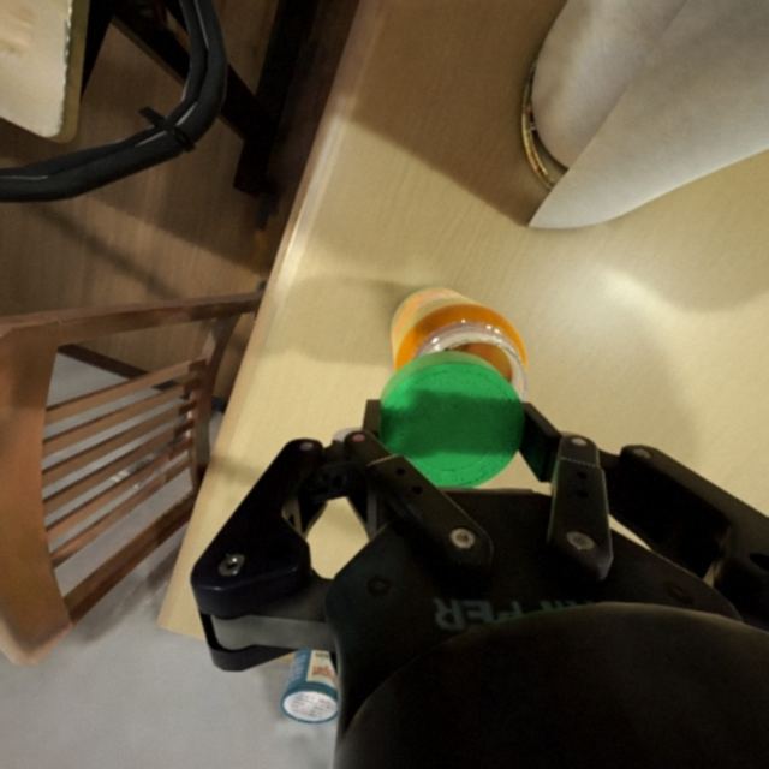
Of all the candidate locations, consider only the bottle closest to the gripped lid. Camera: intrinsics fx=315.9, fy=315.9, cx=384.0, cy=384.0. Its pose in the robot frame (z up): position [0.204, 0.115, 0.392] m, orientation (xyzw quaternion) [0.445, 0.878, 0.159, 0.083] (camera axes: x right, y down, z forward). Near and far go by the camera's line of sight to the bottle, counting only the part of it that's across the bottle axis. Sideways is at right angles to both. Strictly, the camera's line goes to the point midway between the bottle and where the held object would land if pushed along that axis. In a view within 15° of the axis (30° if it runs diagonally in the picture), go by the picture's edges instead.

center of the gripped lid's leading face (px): [444, 415]
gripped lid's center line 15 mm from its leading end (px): [449, 430]
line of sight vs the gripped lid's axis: 29°
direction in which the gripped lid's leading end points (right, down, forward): [0.00, -0.37, 0.93]
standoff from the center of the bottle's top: 18.3 mm
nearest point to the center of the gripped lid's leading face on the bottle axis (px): [482, 405]
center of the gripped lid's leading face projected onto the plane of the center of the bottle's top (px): [438, 401]
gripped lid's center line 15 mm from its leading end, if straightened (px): [449, 429]
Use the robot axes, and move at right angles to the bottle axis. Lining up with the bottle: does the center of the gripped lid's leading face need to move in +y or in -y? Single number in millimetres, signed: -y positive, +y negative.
-12.1
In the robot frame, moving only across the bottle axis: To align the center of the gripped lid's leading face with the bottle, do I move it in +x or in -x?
-x
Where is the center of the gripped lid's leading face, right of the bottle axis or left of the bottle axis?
left
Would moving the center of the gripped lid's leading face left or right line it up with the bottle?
right
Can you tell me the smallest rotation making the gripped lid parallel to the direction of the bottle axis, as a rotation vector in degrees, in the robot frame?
[1, 0, 0]
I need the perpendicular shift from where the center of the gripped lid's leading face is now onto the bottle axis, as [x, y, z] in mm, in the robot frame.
[-16.3, 12.1, 0.0]
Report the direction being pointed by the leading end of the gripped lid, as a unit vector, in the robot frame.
[-0.01, -0.02, -1.00]
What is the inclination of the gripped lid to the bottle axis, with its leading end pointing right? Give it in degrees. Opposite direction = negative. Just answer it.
0
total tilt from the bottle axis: 1°
